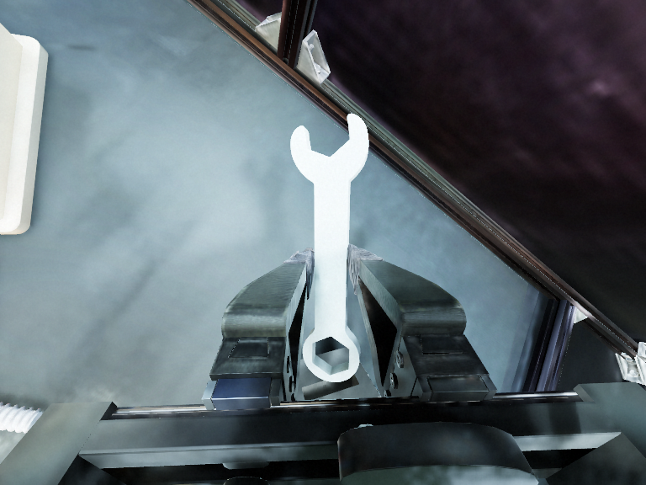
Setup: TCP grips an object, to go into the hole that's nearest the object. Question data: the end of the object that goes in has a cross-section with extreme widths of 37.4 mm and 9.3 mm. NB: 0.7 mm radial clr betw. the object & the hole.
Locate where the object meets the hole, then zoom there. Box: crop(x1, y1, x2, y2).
crop(220, 140, 520, 440)
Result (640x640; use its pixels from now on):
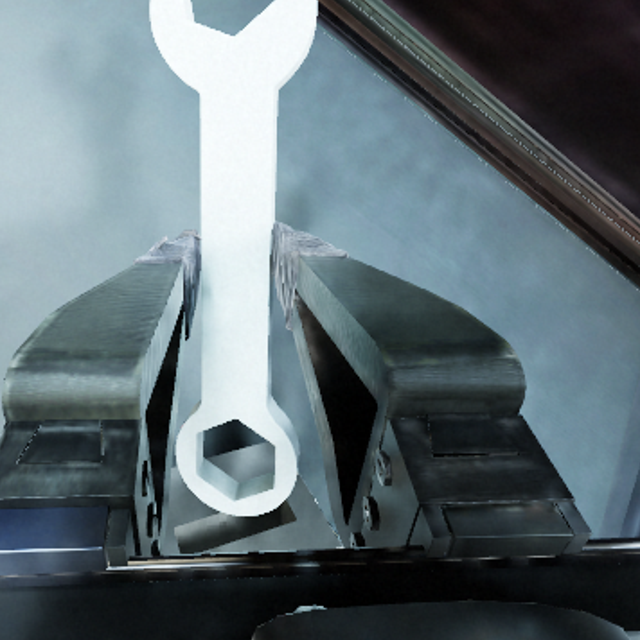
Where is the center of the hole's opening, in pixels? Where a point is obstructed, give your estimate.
(235, 524)
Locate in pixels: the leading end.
(236, 505)
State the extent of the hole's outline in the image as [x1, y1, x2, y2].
[173, 493, 297, 559]
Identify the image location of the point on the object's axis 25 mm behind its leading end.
(237, 433)
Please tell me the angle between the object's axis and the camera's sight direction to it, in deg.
51
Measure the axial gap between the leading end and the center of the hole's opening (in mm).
8.4
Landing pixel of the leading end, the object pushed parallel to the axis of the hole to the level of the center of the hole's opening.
(236, 524)
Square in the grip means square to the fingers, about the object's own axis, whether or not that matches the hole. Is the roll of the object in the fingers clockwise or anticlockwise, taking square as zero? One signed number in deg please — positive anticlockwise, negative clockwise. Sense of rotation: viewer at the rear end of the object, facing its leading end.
-15
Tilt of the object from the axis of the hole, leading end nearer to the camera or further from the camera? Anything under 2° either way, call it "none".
nearer
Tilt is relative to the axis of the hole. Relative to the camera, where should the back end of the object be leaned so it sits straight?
Toward the camera
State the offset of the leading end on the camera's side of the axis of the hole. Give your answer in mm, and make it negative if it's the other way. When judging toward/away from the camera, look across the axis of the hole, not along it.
0.2
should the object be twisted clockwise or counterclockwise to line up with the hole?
counterclockwise
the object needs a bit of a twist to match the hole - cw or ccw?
ccw
